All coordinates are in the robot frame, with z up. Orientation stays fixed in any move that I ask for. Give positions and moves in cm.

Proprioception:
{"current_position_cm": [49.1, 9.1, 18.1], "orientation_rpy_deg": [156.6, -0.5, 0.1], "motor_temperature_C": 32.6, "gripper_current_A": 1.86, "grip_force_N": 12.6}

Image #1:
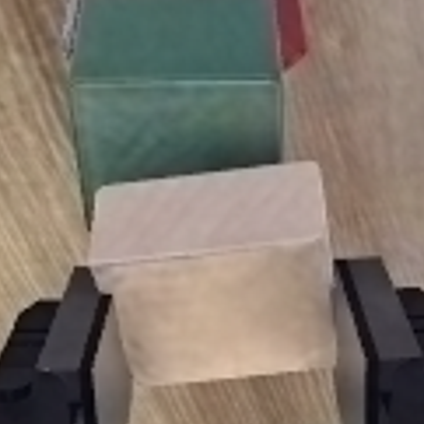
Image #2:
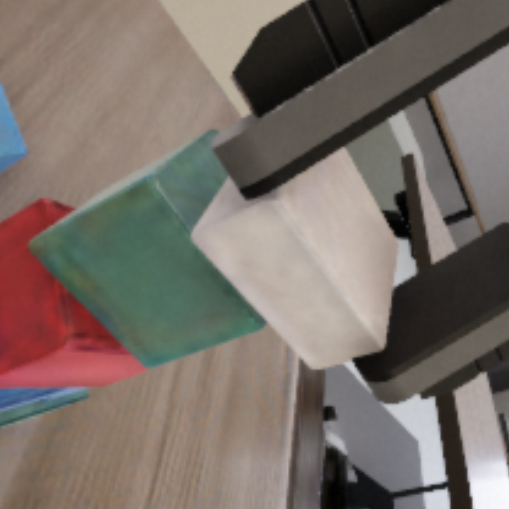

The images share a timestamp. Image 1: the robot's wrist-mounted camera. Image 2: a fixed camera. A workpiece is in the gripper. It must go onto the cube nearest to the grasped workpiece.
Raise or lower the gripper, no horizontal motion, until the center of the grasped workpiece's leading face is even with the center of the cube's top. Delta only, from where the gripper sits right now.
[0.0, 0.0, -0.7]
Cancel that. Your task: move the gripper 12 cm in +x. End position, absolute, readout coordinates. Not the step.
[61.1, 9.1, 18.1]
